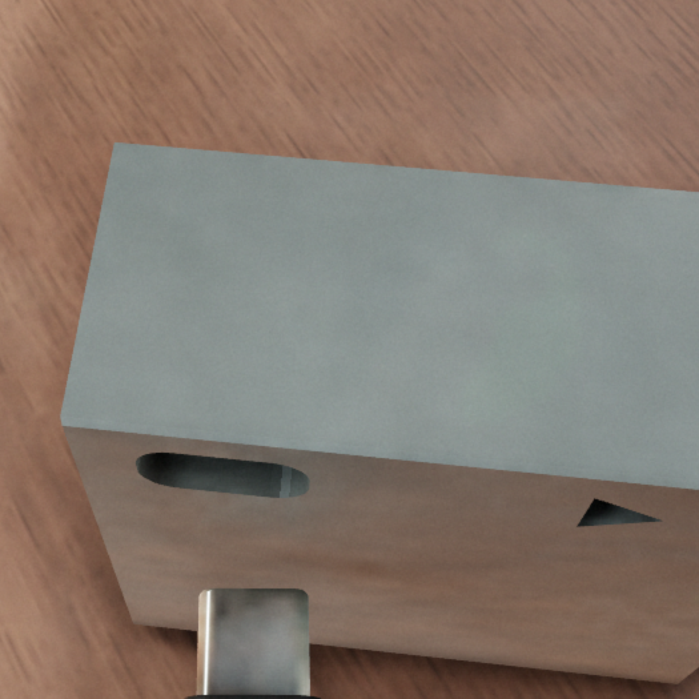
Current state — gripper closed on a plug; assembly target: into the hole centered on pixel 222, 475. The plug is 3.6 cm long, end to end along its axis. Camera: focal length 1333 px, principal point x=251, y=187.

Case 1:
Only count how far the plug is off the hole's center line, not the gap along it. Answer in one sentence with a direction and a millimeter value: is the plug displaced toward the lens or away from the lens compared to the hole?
It is displaced 14.0 mm away from the lens.

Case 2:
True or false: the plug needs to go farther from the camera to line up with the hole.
False

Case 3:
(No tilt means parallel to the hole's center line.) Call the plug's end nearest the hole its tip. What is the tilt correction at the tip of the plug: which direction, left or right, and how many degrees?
Right, 5.9°

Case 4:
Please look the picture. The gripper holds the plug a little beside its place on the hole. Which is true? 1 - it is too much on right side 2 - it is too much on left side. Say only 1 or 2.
1

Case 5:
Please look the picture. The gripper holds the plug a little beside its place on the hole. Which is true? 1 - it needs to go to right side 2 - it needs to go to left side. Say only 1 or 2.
2
